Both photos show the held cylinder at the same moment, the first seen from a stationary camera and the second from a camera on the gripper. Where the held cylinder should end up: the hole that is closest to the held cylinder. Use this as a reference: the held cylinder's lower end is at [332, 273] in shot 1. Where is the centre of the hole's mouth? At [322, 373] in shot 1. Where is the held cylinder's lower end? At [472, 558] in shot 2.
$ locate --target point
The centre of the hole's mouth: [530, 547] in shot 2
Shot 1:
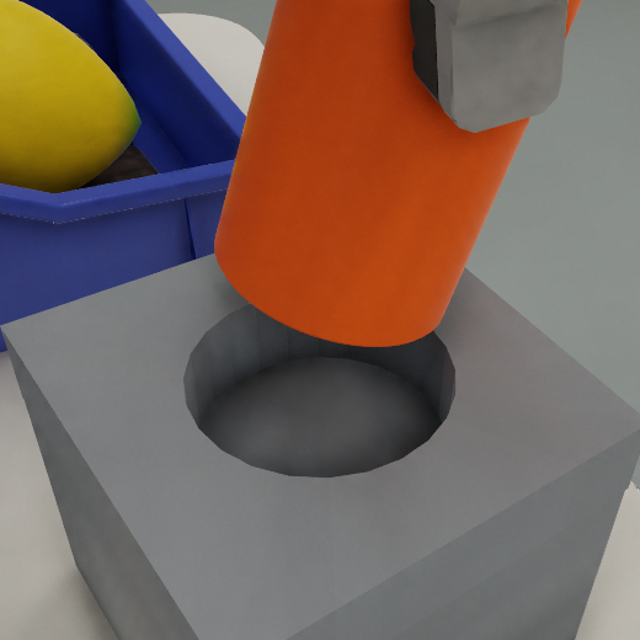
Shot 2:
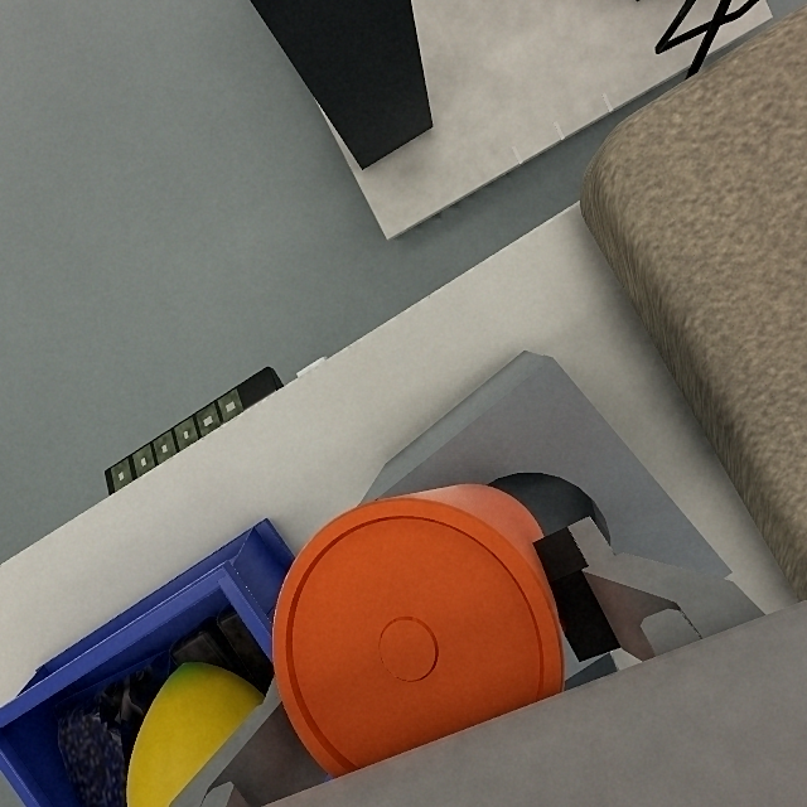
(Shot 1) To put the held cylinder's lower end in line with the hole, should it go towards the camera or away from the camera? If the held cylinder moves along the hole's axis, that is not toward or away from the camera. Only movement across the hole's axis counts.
towards
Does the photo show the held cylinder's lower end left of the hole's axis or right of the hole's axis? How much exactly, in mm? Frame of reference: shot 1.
right, 2.0 mm
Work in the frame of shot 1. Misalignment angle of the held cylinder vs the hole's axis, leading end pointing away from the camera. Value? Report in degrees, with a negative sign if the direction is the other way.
-5
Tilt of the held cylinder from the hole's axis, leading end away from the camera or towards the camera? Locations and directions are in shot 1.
towards
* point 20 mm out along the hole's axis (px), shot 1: [322, 294]
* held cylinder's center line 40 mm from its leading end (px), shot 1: [395, 94]
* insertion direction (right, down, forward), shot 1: [-0.09, 0.74, 0.67]
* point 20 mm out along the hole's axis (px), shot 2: [538, 575]
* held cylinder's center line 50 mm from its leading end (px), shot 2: [445, 595]
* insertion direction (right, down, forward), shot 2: [0.13, -0.14, 0.98]
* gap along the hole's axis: 9.7 mm
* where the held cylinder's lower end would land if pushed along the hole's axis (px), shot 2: [472, 546]
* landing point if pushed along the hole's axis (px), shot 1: [332, 309]
